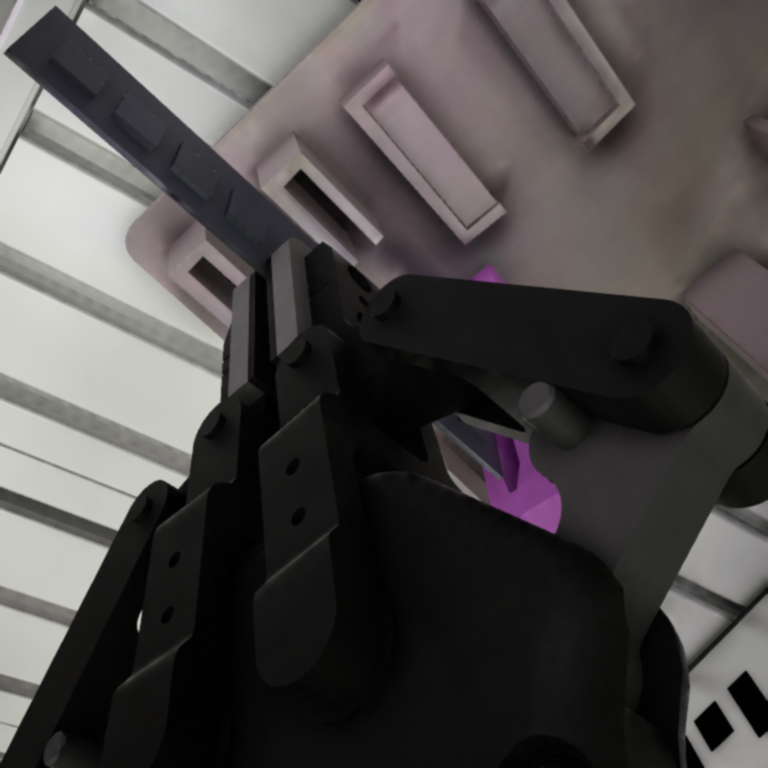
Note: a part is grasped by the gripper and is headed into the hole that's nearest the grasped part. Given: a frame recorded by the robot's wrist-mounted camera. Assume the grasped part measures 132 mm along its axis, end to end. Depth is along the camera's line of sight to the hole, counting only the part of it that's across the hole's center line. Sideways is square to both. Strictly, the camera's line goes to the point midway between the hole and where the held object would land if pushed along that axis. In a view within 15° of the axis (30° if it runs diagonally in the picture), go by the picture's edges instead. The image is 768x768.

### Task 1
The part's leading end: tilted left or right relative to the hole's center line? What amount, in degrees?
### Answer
3° right
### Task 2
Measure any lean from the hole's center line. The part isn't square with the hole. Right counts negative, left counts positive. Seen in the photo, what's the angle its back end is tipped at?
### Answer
3°
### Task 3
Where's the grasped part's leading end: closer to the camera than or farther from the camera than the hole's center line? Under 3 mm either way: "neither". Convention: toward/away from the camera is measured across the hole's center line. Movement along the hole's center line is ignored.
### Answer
neither
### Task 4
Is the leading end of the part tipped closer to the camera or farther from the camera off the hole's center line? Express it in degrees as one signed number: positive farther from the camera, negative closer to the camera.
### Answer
-2
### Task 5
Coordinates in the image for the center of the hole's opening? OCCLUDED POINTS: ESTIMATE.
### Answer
(504, 447)
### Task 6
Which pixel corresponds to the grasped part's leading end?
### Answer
(493, 439)
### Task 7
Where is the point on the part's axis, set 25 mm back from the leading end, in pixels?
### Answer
(426, 379)
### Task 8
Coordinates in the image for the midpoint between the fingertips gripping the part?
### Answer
(301, 307)
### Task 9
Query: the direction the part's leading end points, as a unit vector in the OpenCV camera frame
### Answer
[0.68, 0.59, 0.44]
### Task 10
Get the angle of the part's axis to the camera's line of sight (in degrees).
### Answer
56
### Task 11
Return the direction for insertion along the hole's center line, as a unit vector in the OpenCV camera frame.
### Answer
[0.63, 0.61, 0.48]
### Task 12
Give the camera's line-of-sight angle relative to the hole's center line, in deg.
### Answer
53
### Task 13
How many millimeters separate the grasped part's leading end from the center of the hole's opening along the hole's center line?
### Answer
5 mm
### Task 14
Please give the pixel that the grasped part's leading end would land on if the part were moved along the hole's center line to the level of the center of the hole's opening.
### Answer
(505, 451)
